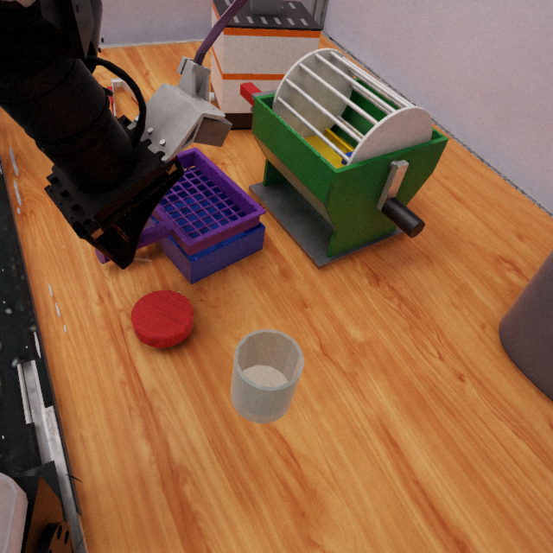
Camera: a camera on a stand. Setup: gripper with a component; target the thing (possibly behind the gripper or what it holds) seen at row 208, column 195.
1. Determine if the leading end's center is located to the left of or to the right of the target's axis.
Left
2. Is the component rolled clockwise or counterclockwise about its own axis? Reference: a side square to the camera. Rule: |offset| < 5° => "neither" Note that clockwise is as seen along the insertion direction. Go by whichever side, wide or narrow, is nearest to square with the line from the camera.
Counterclockwise
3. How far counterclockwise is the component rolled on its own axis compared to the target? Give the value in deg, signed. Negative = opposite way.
0
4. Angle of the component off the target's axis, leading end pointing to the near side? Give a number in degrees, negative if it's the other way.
0
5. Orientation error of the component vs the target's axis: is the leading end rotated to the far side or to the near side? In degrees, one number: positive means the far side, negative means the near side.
0
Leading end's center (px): (192, 205)
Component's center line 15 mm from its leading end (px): (192, 195)
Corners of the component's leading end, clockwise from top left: (126, 186), (194, 164), (258, 224), (189, 256)
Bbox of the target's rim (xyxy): [129, 166, 262, 259]
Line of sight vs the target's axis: 50°
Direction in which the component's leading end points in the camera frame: [-0.15, 0.65, 0.75]
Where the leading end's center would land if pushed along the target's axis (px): (192, 211)
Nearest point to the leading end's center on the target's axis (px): (195, 202)
